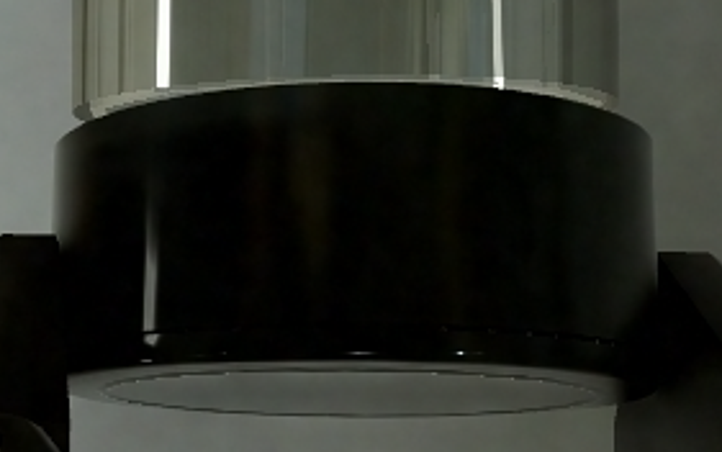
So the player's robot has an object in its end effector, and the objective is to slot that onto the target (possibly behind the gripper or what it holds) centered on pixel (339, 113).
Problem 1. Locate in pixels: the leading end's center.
[344, 156]
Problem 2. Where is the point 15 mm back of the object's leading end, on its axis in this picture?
[345, 317]
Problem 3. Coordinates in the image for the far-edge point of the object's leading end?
[344, 213]
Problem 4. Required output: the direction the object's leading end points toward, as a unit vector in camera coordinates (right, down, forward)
[0.03, -0.99, 0.17]
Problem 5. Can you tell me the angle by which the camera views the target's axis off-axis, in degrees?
83
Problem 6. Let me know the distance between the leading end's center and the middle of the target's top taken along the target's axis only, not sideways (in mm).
5
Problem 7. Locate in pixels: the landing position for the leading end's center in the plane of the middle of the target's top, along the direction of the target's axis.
[344, 108]
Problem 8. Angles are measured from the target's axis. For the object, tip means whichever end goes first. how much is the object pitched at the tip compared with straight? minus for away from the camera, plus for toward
-7°
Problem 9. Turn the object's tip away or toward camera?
toward
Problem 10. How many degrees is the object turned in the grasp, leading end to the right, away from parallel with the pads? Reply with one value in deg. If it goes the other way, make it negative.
0
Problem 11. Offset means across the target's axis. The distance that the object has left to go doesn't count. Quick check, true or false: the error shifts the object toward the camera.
True
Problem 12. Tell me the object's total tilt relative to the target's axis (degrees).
7
